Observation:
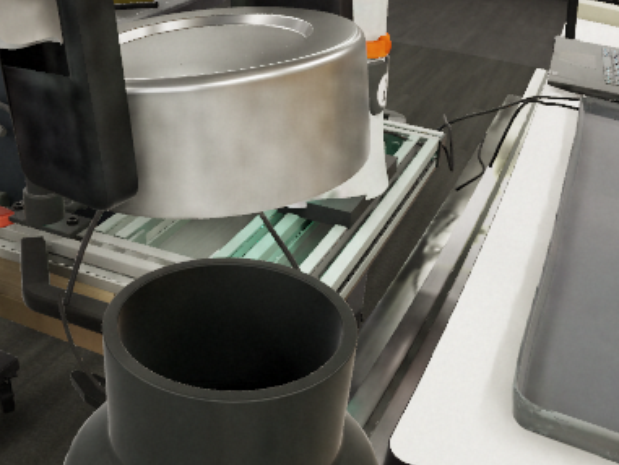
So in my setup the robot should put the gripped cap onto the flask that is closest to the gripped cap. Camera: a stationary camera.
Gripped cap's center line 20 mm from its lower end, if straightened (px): (212, 46)

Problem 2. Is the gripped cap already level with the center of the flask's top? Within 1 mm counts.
No
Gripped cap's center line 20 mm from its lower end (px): (201, 46)

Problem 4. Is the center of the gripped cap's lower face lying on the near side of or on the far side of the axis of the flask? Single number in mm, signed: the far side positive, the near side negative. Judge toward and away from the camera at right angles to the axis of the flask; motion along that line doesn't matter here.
10.6

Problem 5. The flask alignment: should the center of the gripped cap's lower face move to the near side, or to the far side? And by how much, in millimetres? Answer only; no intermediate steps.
Near side, 10.6 mm
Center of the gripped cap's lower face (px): (215, 153)

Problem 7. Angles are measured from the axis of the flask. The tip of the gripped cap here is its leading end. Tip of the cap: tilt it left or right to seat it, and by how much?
Left by 5.4°

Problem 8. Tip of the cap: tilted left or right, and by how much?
Right by 5.4°
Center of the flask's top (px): (230, 319)
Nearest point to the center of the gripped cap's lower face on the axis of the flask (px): (232, 176)
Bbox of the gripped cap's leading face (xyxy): [62, 106, 369, 220]
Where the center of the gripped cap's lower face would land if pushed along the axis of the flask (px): (215, 289)

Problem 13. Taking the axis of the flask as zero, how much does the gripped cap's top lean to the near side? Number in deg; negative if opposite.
-0.8
